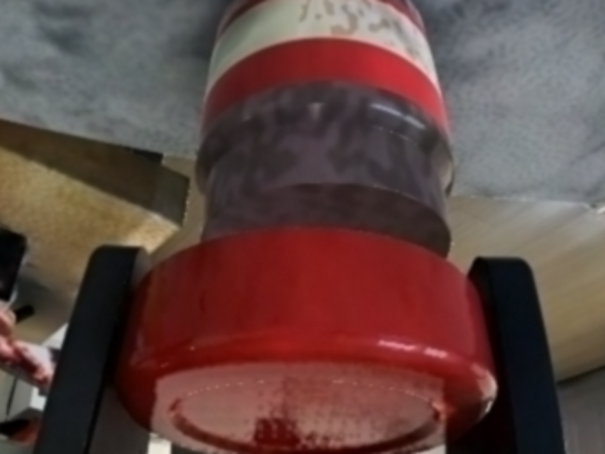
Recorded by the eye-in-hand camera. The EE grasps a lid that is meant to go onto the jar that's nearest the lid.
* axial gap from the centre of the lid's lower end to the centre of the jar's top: 16.4 mm
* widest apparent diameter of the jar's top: 252 px
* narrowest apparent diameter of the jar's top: 121 px
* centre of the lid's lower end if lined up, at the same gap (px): (325, 356)
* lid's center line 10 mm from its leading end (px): (304, 406)
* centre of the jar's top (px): (326, 256)
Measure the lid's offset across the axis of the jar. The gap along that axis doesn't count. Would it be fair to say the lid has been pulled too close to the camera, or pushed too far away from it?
pulled
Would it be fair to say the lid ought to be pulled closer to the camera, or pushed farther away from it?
pushed
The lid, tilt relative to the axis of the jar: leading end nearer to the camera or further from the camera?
further
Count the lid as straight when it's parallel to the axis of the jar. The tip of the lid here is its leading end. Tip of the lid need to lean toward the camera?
Yes
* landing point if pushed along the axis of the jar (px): (308, 221)
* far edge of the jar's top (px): (324, 305)
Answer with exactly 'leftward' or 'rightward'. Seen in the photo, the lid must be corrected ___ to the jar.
rightward
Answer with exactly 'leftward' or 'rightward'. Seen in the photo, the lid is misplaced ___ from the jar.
leftward
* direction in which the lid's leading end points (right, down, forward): [0.05, -0.74, 0.67]
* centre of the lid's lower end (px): (306, 331)
